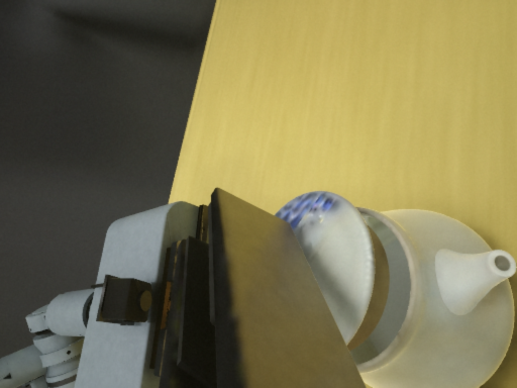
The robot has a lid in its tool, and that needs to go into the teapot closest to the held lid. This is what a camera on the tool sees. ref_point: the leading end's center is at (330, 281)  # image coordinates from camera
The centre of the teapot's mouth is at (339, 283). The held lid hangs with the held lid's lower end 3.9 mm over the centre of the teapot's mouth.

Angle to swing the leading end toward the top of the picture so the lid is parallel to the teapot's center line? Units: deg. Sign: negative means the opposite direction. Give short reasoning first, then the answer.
Leading end at (330, 281)
10 mm back along its center line: (312, 276)
If it were straight, that would be at (313, 277)
The difference has a component of 1.0 px toward the top of the picture
At about 2.76 px/mm, that's 1.0 / 2.76 = 0.4 mm
Its tail end leans asin(0.4 / 10) = 2° that way, so its leading end points toward the bottom of the picture
Answer: +2

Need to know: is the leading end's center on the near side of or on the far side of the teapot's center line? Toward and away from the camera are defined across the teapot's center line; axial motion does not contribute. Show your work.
Leading end at (330, 281), teapot at (339, 283)
Gap along the axis ≈ 3.9 mm
Pushed straight in, it lands at (337, 283)
Its miss has a component of 2.1 px to the far side
Scale that way ≈ 2.07 px/mm
Offset = 2.1 / 2.07 = 1.0 mm
Answer: Far side

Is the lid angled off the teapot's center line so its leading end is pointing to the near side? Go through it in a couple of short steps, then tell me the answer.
Leading end at (330, 281)
10 mm back along its center line: (312, 276)
If it were straight, that would be at (313, 277)
The difference has a component of 1.3 px to the far side
At about 2.04 px/mm, that's 1.3 / 2.04 = 0.6 mm
Its tail end leans asin(0.6 / 10) = 3° that way, so its leading end points to the near side
Answer: Yes

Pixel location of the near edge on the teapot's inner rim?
(409, 299)

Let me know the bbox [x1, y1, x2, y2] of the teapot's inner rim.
[286, 211, 409, 365]

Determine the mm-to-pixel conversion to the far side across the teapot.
2.1

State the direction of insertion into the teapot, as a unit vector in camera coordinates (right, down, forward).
[0.75, 0.29, 0.59]

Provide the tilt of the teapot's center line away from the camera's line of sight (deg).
39°

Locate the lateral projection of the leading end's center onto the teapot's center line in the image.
(332, 282)
